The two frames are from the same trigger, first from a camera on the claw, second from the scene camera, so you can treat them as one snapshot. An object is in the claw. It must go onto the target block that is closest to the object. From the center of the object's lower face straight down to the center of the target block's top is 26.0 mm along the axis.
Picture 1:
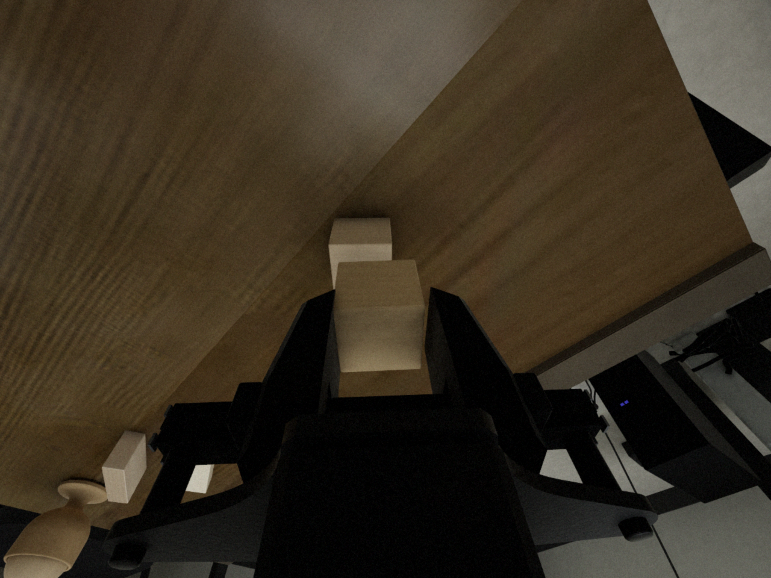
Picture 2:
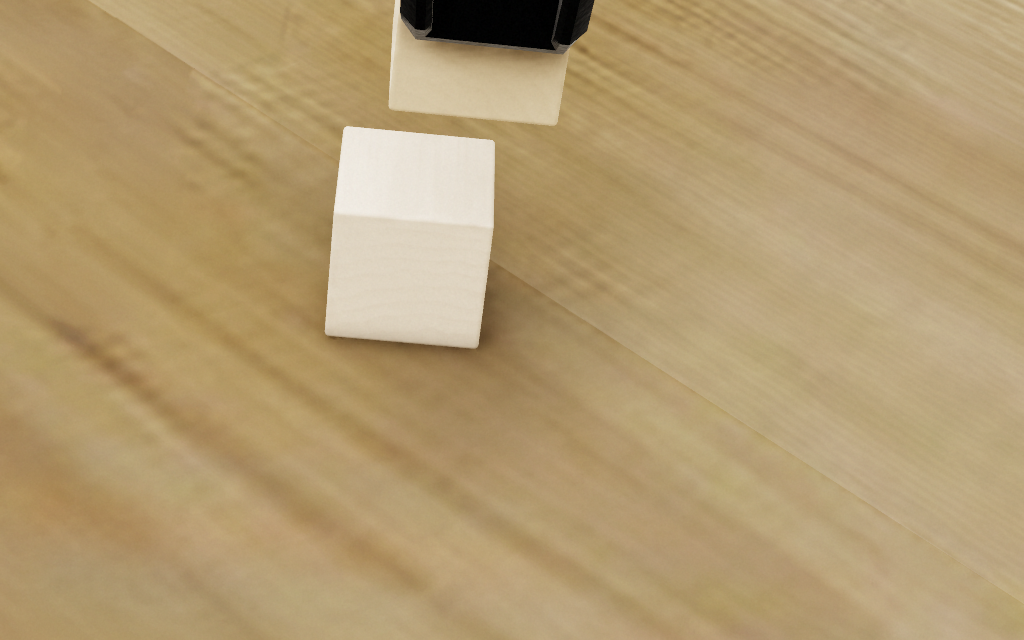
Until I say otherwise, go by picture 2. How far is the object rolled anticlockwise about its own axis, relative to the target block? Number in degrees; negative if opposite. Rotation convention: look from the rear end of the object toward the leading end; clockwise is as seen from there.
1.1
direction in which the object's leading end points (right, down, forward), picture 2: [-0.13, 0.78, 0.61]
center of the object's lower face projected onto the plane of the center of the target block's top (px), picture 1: [377, 256]
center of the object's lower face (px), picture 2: [472, 74]
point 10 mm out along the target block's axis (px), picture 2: [421, 126]
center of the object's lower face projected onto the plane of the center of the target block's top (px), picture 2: [458, 200]
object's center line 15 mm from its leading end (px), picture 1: [378, 316]
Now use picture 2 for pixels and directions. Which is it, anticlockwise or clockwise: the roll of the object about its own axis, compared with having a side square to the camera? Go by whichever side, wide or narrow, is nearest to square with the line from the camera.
anticlockwise
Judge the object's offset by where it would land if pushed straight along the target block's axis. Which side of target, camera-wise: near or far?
Near.
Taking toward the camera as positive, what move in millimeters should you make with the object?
-7.2 mm
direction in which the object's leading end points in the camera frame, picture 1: [-0.04, -0.58, 0.82]
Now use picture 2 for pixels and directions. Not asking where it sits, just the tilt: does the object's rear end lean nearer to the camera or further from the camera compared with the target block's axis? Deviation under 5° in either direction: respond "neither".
neither
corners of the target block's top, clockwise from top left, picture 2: [343, 123], [496, 138], [494, 225], [333, 210]
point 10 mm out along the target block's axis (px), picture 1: [360, 283]
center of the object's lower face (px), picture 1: [377, 291]
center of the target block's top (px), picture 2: [417, 173]
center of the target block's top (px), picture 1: [361, 271]
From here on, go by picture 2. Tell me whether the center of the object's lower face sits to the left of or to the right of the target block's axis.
right
